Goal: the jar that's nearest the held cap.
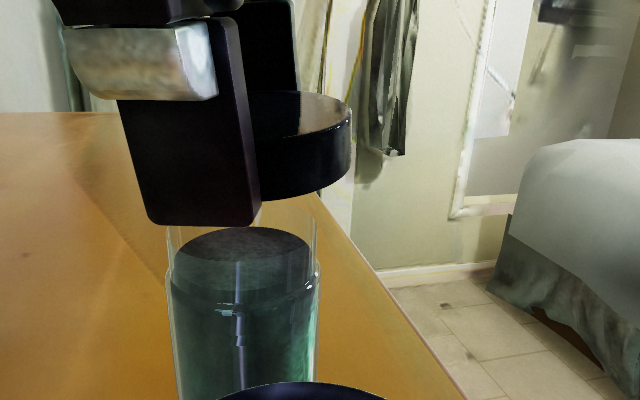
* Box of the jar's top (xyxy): [173, 226, 311, 290]
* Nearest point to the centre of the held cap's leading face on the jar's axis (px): (241, 160)
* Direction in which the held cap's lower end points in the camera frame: [0.02, 0.89, 0.46]
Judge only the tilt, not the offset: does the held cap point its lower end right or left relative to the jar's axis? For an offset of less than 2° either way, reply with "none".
Right
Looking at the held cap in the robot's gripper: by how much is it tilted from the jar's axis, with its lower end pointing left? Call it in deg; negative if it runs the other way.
-4
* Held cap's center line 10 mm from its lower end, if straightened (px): (261, 121)
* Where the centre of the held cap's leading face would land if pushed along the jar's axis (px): (263, 255)
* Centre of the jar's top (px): (244, 253)
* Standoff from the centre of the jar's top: 26.2 mm
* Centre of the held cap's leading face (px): (261, 161)
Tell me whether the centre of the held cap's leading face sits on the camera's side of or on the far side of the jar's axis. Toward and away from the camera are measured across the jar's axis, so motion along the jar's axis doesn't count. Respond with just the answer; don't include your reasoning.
Camera's side
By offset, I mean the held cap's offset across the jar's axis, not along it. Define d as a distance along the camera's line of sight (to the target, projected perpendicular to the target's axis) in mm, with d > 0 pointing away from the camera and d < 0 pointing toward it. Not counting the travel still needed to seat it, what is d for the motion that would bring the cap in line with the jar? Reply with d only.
1.6
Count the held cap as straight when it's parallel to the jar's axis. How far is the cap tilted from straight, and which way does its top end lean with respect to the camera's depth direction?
6 degrees, top end toward the camera
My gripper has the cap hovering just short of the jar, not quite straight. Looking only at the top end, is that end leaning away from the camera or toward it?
Toward the camera.
